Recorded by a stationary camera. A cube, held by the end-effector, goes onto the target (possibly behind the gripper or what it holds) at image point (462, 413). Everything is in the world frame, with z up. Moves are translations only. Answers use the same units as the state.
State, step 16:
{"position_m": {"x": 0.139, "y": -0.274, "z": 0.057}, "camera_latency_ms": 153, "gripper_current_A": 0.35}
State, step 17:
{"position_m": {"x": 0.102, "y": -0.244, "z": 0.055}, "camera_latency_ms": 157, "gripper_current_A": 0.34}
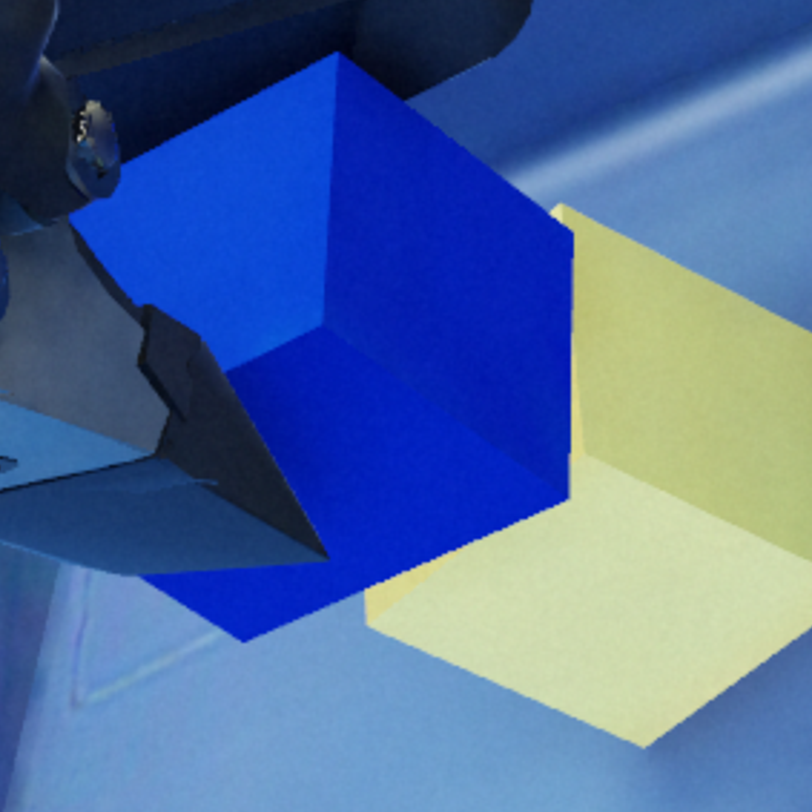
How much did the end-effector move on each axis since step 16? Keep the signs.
{"x": -0.037, "y": 0.030, "z": -0.002}

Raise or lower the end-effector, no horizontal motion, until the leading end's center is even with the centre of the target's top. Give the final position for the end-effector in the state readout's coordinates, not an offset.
{"x": 0.102, "y": -0.244, "z": 0.051}
